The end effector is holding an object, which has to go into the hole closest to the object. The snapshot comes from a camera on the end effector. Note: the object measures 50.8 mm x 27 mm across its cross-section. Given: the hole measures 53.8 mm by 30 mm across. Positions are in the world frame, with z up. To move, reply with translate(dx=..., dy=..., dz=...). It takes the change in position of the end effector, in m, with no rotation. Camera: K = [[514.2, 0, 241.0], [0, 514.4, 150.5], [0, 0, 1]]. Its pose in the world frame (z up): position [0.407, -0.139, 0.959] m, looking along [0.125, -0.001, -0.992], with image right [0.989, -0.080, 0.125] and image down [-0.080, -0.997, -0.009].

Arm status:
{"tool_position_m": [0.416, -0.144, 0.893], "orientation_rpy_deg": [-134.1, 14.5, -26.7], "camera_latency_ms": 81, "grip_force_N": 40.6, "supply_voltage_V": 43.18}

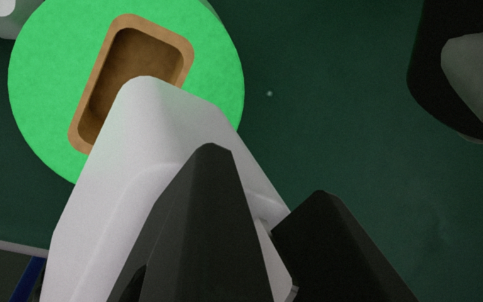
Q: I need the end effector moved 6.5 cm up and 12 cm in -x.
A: translate(dx=-0.120, dy=0.000, dz=0.065)
